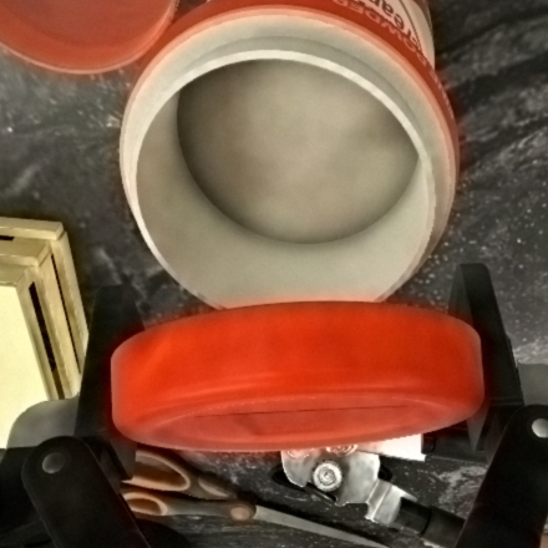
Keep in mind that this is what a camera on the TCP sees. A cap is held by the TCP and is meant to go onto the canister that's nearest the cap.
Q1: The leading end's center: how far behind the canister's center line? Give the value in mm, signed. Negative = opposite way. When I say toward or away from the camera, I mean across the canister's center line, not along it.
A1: 21.7
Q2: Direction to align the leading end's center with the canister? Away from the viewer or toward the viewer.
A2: toward
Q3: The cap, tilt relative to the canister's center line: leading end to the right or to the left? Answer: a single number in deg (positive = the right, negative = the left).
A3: -12.4
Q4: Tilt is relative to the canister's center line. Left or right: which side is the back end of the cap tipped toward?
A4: Right
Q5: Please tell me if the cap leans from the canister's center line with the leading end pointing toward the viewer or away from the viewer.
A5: toward
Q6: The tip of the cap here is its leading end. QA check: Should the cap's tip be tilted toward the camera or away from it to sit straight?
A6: The tip should be tilted 32.7° away from the camera.
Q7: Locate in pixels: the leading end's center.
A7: (300, 360)
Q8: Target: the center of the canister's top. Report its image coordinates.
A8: (282, 209)
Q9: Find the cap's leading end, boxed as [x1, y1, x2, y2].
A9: [110, 300, 480, 397]
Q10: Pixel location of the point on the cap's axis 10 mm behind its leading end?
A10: (302, 408)
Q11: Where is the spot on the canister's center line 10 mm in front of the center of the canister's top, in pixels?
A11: (276, 233)
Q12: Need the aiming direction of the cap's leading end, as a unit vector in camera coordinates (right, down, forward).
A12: [-0.07, -0.96, 0.27]
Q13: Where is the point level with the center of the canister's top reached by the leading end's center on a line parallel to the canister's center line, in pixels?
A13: (309, 298)
